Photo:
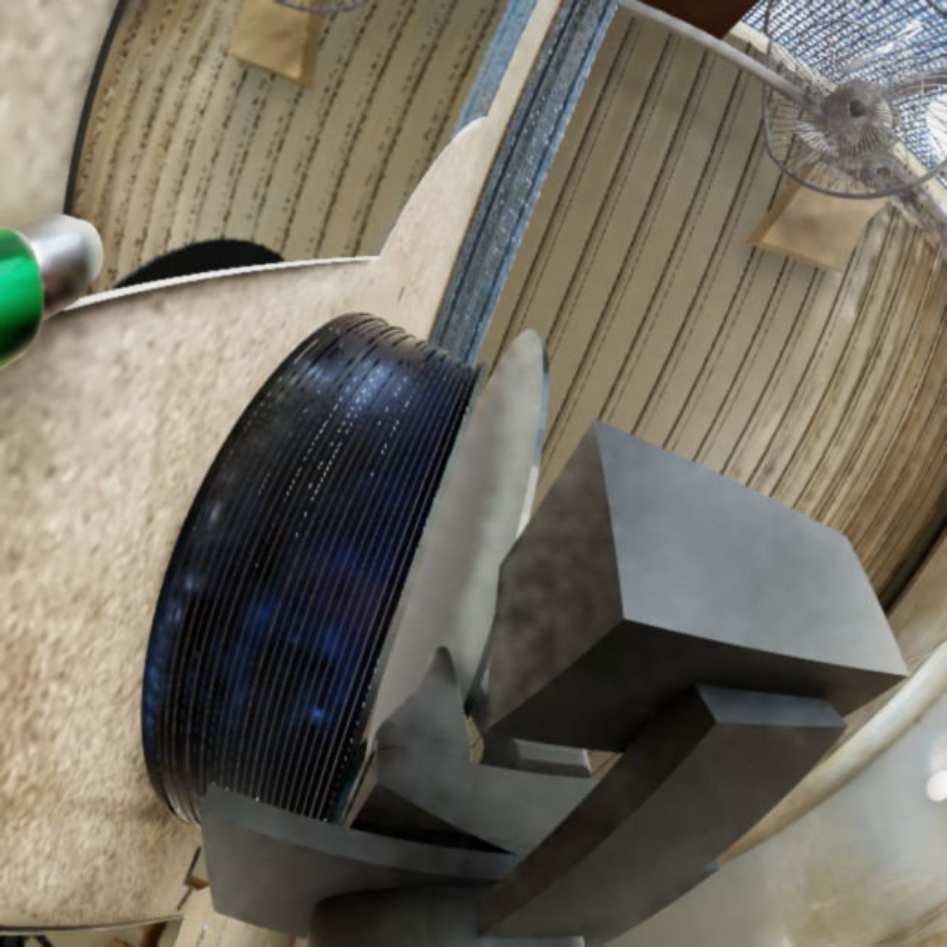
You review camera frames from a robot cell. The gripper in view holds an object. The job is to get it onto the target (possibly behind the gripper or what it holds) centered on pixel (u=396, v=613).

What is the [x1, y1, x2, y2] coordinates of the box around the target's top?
[313, 359, 489, 870]

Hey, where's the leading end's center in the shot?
(429, 583)

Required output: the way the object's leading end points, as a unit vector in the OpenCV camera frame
[-0.93, -0.33, -0.14]

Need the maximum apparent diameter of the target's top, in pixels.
540 px

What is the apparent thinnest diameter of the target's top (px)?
13 px

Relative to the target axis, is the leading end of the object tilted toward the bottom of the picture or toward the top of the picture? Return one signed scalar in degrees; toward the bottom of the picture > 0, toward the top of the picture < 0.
2

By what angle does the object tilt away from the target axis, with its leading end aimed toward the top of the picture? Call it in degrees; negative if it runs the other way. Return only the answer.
-2

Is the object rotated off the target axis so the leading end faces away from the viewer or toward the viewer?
toward

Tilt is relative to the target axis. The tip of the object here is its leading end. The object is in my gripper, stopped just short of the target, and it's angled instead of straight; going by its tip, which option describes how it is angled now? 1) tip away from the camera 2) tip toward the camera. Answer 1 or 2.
2

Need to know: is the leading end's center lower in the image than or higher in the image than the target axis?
higher

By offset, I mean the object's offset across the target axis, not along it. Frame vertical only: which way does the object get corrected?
Toward the bottom

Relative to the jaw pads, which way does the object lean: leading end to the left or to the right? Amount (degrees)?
Hard to tell from this view: probably between 146 deg left and 67 deg left. A closer look or another angle would help.

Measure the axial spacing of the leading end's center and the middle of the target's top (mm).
12.7 mm

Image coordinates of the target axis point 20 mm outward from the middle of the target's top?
(428, 623)

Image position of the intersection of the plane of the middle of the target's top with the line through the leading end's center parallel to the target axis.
(409, 576)

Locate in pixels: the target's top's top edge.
(476, 388)
